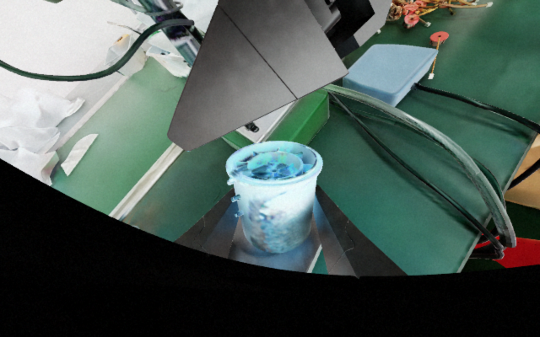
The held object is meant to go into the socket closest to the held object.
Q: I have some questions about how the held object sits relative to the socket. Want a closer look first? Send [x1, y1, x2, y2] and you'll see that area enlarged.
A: [190, 140, 370, 320]
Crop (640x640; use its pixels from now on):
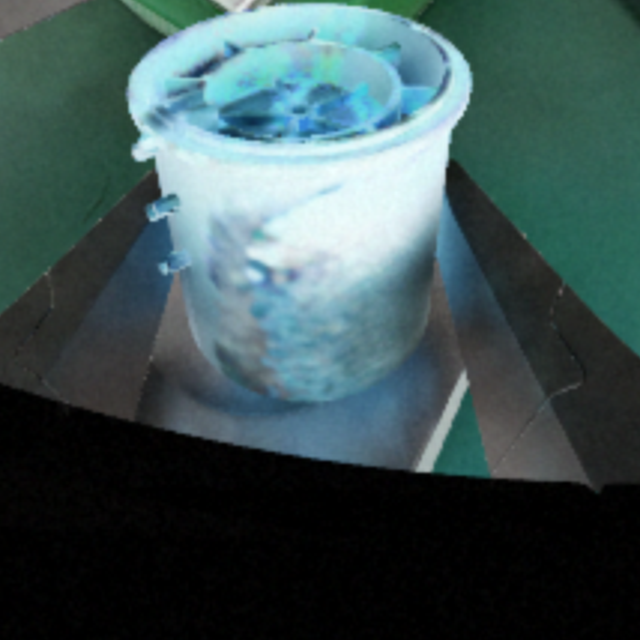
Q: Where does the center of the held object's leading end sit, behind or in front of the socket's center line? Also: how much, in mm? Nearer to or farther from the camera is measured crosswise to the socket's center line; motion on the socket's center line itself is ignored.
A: In front, 5 mm
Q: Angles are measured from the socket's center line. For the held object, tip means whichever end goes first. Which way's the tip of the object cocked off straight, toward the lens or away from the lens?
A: Toward
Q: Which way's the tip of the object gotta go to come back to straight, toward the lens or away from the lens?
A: Away
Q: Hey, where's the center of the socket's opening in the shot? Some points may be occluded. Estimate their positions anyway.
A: (262, 284)
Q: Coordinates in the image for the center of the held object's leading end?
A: (306, 289)
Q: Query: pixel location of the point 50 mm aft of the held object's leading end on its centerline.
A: (297, 85)
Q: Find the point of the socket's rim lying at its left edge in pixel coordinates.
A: (137, 288)
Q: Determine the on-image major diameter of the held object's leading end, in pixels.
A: 241 px
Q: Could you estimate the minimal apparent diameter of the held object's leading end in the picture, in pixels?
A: 194 px
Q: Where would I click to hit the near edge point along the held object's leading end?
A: (314, 403)
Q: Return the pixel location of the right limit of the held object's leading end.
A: (426, 282)
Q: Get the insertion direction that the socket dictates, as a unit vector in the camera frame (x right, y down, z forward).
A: [0.02, 0.74, 0.67]
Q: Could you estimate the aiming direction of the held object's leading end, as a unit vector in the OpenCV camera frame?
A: [0.05, 0.86, 0.52]
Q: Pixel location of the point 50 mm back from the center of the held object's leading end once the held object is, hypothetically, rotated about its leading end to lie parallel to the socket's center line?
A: (309, 120)
